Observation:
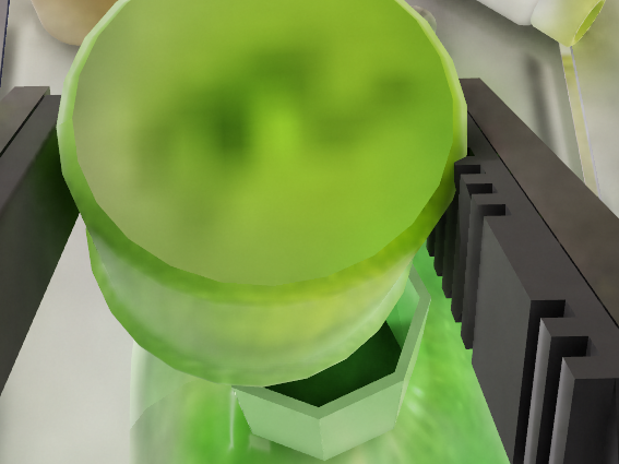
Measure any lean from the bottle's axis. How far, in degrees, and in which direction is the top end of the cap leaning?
3° to the right
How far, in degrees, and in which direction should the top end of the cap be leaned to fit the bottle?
3° to the left
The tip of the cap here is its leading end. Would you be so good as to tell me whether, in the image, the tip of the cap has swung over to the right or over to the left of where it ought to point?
It has swung 3° over to the left.
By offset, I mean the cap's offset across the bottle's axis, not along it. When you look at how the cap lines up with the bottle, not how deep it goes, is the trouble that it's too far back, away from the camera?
Yes
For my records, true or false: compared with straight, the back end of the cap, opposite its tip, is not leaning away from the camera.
True
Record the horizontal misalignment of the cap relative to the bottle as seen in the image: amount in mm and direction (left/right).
6 mm left
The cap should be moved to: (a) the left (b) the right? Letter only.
b
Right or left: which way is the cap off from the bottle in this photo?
It's off to the left.
